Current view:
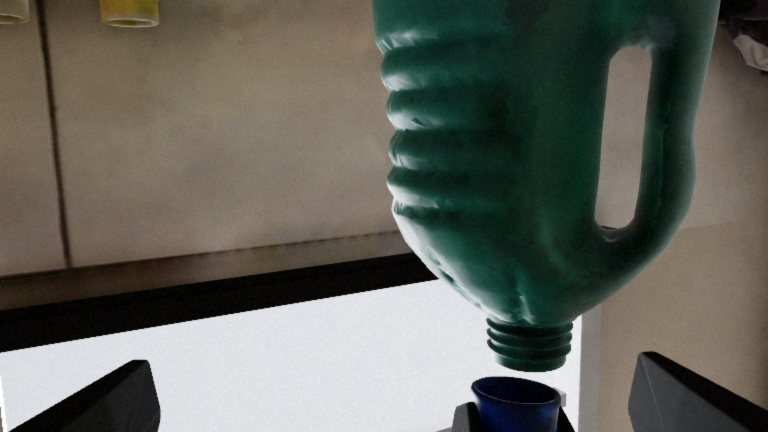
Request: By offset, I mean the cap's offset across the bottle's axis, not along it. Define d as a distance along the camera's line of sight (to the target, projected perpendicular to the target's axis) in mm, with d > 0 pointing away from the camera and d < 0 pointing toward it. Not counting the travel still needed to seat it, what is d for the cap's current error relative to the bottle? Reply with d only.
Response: 7.4
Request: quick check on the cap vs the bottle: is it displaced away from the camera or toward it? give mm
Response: away from the camera, 7.4 mm
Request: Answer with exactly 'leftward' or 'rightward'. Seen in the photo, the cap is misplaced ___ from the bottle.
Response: leftward
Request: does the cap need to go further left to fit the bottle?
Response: no
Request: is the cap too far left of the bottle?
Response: yes
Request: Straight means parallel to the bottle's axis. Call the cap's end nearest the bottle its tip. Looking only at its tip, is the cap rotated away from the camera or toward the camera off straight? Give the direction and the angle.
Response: Away from the camera, 8°
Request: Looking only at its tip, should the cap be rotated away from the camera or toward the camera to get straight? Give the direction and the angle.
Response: Toward the camera, 8°
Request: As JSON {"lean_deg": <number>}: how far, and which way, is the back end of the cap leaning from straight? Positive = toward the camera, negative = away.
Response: {"lean_deg": 8}
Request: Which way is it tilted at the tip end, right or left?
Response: right
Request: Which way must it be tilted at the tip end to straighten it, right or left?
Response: left
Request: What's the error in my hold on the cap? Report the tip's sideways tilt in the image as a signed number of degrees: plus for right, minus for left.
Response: 3°
